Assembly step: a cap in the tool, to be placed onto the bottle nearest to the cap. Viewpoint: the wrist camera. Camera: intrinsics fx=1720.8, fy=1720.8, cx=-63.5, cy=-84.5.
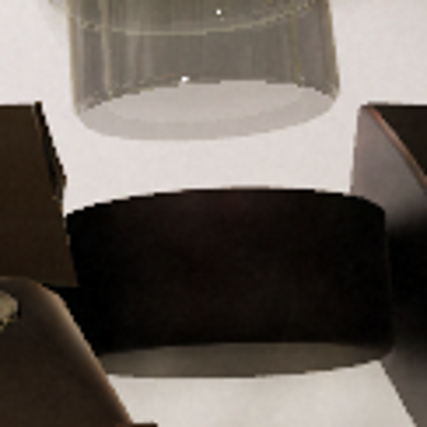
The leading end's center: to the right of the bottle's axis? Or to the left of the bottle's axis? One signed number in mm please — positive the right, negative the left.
+0.4

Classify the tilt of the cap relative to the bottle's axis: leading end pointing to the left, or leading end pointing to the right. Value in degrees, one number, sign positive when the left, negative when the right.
0

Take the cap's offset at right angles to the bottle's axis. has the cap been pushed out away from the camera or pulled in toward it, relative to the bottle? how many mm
pushed out away from the camera, 3.1 mm

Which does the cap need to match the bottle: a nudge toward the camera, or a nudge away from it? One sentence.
It needs a nudge toward the camera.
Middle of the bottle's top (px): x=204, y=115
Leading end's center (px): x=217, y=220
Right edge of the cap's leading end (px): x=384, y=212
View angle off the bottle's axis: 76°
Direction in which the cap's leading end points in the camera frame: [-0.01, -0.93, 0.36]
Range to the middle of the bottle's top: 16.2 cm
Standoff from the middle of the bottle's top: 9.2 mm
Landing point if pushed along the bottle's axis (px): x=209, y=122
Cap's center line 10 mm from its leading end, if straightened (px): x=225, y=331
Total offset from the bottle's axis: 3.1 mm
